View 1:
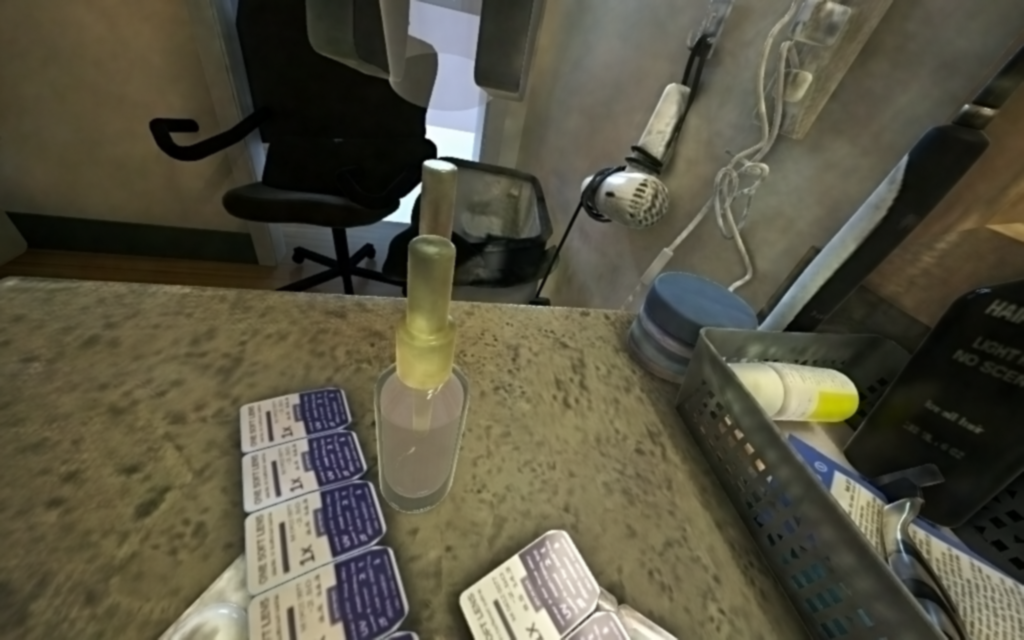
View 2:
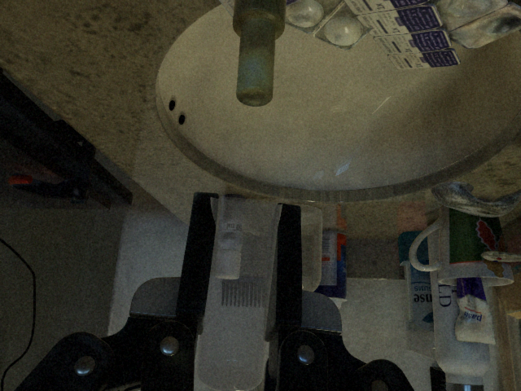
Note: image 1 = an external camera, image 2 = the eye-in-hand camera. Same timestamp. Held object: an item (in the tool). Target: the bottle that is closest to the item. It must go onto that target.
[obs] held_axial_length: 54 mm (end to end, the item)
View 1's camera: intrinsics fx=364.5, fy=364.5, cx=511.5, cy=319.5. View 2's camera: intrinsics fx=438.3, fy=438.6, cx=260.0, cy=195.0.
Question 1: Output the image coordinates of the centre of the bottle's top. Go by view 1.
(432, 244)
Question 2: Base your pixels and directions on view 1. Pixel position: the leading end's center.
(444, 80)
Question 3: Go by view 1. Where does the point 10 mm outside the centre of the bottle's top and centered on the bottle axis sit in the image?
(435, 207)
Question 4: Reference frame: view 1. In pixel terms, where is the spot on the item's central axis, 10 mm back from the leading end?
(442, 20)
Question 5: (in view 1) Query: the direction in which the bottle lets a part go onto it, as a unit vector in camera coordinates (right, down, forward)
[-0.19, 0.76, 0.62]
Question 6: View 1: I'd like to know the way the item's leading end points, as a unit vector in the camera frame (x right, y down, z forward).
[-0.14, 0.50, 0.86]
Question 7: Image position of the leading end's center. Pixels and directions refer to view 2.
(246, 200)
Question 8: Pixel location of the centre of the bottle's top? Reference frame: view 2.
(254, 99)
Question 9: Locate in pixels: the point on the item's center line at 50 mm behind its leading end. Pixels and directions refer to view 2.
(229, 366)
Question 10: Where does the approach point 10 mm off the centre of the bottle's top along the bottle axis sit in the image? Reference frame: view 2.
(252, 126)
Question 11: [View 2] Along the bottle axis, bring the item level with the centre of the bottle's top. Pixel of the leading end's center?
(254, 94)
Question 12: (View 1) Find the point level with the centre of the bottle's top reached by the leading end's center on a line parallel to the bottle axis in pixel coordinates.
(434, 239)
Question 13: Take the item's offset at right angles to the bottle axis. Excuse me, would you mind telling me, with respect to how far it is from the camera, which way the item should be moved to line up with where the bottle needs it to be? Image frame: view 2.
Farther from the camera
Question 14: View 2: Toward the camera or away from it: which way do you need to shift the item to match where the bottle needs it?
Away
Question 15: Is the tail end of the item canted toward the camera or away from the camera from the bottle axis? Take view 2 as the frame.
Away
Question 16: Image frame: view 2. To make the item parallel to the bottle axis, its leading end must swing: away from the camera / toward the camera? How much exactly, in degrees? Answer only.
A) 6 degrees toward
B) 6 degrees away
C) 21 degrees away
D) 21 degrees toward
C
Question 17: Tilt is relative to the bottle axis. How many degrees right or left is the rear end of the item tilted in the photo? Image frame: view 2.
2° left.
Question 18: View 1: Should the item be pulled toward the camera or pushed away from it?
pulled
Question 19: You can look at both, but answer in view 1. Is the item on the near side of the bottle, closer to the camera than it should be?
No
